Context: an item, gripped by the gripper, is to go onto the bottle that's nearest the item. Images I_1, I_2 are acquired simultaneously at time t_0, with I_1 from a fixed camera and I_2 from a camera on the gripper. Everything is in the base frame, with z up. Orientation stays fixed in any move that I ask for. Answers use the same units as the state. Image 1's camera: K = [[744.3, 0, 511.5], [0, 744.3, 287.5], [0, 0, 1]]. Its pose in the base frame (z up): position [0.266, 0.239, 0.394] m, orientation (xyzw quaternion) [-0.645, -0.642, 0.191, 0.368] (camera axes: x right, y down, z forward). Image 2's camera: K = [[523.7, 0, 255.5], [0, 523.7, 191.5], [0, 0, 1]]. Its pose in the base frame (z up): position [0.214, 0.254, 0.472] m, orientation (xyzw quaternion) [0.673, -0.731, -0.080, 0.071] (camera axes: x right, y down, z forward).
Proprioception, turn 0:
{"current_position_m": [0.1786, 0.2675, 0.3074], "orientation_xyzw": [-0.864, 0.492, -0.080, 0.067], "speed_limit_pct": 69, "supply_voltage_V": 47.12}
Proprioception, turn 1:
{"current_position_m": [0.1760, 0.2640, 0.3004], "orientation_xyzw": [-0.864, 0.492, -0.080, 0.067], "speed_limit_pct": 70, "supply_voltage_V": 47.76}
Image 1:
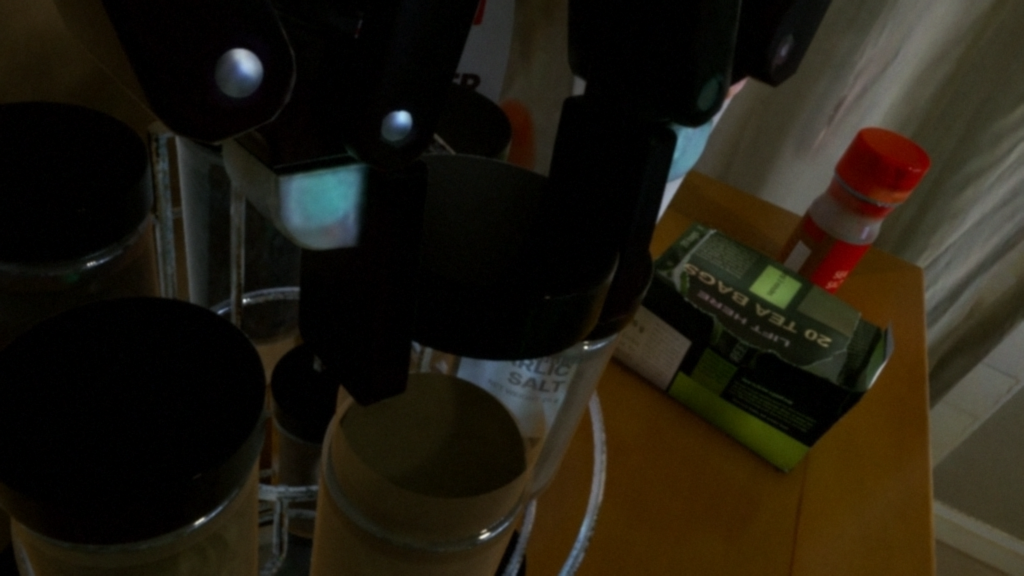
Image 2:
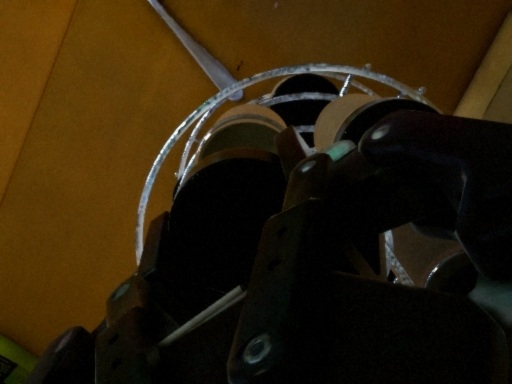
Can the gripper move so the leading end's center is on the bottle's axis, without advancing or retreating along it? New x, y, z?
[0.1837, 0.2630, 0.3004]
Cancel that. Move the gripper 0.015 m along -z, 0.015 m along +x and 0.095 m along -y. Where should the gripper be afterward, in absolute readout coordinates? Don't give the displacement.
[0.1910, 0.1690, 0.2854]
